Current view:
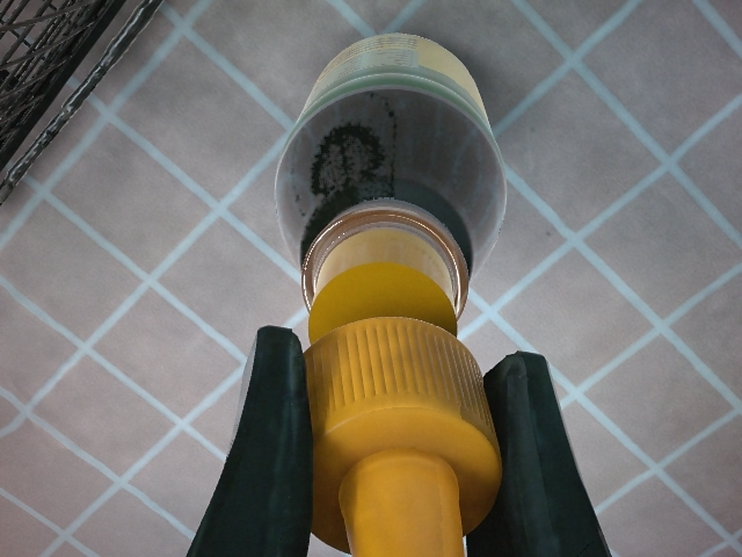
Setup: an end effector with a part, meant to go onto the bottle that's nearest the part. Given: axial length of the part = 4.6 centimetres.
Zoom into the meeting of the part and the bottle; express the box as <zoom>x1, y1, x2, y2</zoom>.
<zoom>150, 137, 570, 557</zoom>
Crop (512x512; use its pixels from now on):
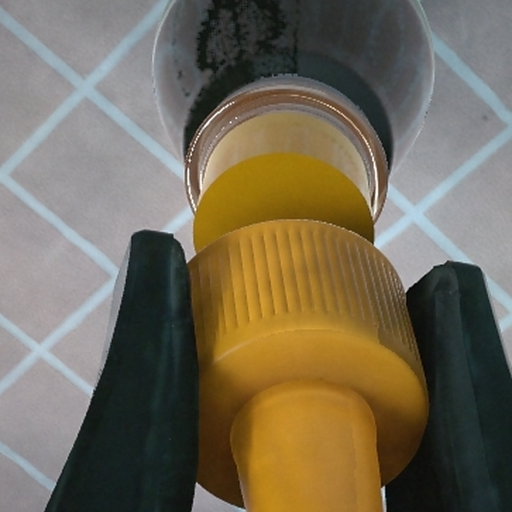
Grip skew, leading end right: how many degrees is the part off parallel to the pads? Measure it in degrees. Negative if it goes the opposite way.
1
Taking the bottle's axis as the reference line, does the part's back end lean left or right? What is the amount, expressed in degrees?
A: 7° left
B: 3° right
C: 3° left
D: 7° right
D
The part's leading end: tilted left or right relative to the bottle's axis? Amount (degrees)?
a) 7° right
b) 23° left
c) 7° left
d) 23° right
c
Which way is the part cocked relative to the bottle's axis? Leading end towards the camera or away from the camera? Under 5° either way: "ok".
Towards
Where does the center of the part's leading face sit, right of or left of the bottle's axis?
Right
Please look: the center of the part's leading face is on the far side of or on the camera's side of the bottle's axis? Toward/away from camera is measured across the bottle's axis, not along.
Far side
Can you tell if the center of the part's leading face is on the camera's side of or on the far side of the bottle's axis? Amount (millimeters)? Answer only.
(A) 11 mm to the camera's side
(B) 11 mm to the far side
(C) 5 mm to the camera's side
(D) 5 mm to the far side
D
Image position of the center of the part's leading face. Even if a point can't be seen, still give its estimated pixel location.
[284, 318]
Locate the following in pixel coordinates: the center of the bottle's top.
[282, 236]
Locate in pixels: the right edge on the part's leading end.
[405, 315]
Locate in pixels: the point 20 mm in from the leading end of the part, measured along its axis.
[301, 431]
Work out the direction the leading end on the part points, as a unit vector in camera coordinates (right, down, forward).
[-0.08, -0.52, 0.85]
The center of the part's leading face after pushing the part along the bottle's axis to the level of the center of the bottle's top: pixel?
[287, 267]
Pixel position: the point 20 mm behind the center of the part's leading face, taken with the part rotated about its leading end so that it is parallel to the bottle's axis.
[279, 413]
